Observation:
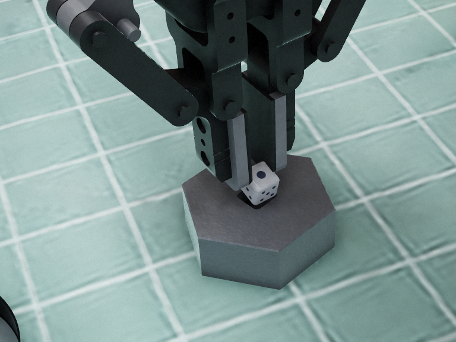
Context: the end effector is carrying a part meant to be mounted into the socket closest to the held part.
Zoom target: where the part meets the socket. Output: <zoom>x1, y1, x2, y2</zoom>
<zoom>200, 130, 300, 230</zoom>
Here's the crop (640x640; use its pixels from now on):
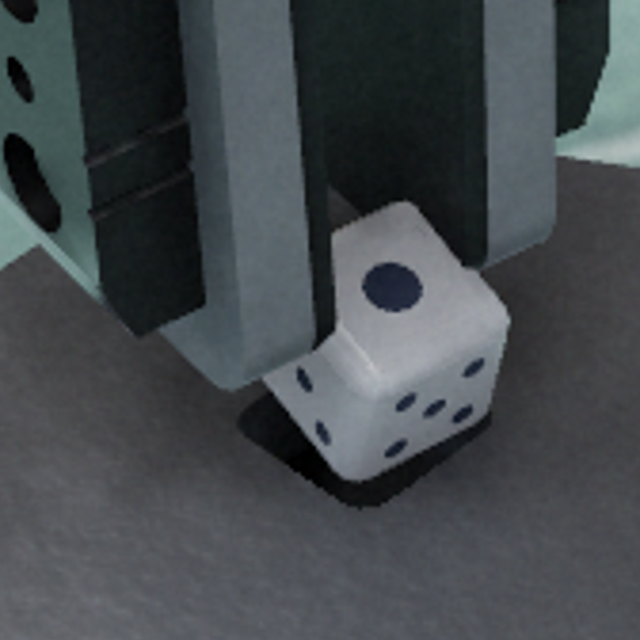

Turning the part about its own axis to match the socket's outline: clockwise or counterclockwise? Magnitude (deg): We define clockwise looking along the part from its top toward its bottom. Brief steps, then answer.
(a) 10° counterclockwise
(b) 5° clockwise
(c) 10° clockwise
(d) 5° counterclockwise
Across its bottom, its midline runs from [293, 432] to [444, 355]
Matched to the socket, that would run from [303, 443] to [434, 345]
So it's rolled about 10° clockwise
Answer: a

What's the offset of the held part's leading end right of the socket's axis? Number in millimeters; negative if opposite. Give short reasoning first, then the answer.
Bottom at [369, 393], socket at [364, 419]
Gap along the axis ≈ 2.1 mm
Pushed straight in, it lands at [370, 419]
Its miss has a component of 5.9 px right
Scale that way ≈ 16.13 px/mm
Offset = 5.9 / 16.13 = 0.4 mm
Answer: 0.4

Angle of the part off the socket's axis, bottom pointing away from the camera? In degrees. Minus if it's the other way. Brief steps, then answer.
If it were straight, the part would be seen about 47° from end-on
It's seen about 35° from end-on
Its top leans 47 - 35 = 12° toward the camera, so its bottom points away from the camera
Answer: 12

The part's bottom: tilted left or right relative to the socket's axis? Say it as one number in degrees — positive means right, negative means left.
-8

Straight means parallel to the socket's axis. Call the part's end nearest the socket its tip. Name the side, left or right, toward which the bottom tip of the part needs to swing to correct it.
right

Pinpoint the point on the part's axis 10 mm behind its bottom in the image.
[389, 301]

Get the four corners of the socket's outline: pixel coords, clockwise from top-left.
[223, 422], [364, 324], [506, 416], [364, 518]

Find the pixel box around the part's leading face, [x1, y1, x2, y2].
[242, 290, 497, 499]

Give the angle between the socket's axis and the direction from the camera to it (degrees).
47°

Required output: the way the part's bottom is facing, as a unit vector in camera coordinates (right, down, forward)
[-0.10, 0.58, 0.81]

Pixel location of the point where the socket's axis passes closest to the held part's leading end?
[363, 394]

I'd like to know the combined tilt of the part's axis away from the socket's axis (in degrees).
15°
